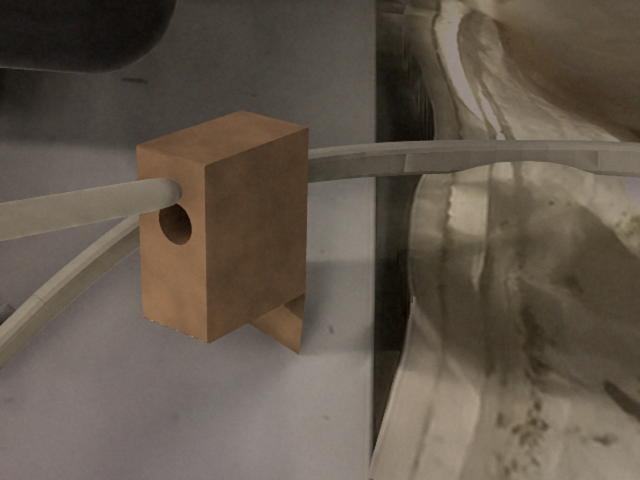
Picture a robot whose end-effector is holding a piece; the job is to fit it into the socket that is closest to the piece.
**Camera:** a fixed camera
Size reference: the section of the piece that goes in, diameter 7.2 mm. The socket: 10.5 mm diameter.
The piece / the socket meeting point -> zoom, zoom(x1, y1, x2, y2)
zoom(80, 100, 250, 270)
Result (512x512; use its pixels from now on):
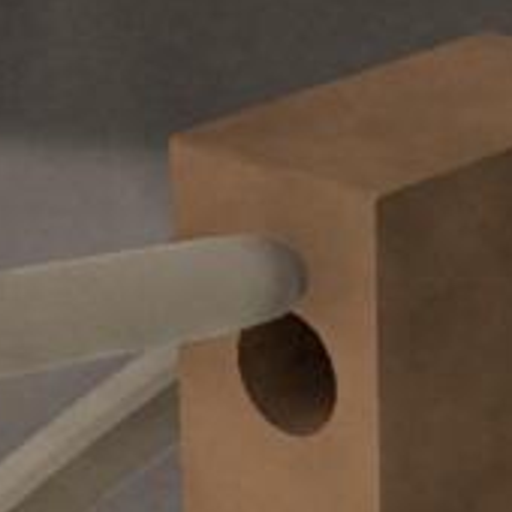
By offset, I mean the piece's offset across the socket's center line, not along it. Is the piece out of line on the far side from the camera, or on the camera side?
On the camera side, 5.5 mm.
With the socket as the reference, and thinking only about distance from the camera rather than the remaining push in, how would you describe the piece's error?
Closer to the camera than the target
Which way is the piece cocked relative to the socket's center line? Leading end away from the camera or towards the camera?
away
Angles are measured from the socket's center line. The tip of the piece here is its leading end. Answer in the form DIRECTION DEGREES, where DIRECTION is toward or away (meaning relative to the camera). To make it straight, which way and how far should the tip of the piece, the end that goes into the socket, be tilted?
toward 8
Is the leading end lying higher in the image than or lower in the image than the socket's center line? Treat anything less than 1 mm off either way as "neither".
higher
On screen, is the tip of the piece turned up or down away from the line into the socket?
down
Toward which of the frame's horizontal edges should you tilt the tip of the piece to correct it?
Toward the top edge
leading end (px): (291, 272)
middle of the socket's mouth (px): (286, 371)
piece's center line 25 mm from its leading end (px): (60, 313)
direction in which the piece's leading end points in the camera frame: [0.55, -0.15, 0.82]
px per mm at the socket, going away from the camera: 8.7
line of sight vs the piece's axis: 41 degrees
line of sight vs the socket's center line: 48 degrees
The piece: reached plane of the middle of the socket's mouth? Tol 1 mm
yes
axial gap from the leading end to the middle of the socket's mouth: 0.7 mm
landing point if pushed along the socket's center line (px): (297, 270)
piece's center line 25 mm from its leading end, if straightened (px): (45, 366)
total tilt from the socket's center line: 10 degrees
